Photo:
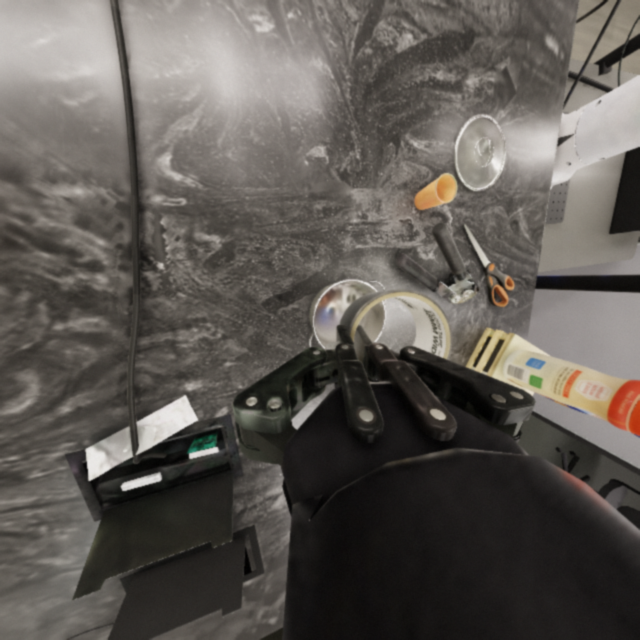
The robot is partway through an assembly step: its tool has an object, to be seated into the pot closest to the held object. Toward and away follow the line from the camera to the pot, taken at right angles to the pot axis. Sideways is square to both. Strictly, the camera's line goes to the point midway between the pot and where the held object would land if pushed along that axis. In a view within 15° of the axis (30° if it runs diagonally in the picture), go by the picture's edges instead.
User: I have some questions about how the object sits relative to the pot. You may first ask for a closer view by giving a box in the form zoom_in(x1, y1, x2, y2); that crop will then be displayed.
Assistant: zoom_in(230, 210, 430, 410)
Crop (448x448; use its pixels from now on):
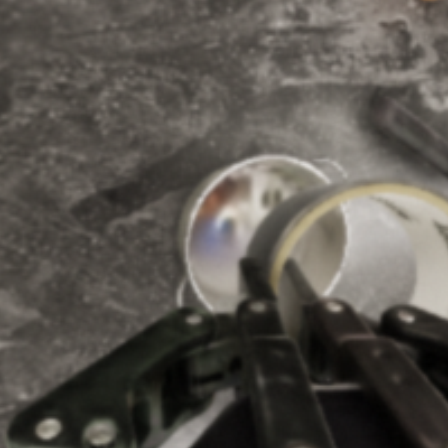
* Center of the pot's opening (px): (271, 246)
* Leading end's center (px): (335, 277)
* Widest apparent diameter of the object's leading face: 190 px
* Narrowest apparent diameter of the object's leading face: 180 px
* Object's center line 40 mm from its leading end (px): (371, 296)
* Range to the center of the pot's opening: 31.2 cm
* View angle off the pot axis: 27 degrees
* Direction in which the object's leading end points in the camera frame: [-0.04, -0.11, 0.99]
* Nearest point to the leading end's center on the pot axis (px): (358, 286)
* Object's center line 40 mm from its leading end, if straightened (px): (393, 304)
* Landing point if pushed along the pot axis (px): (253, 239)

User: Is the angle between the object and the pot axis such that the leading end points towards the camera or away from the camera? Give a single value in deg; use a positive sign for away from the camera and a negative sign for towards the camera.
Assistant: +14

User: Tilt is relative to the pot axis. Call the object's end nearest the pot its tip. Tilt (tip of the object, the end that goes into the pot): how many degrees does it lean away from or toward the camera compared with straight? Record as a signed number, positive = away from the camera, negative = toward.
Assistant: 14°

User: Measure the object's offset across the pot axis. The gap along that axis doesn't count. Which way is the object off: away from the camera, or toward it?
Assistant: toward

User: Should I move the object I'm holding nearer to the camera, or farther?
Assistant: I should move it farther.
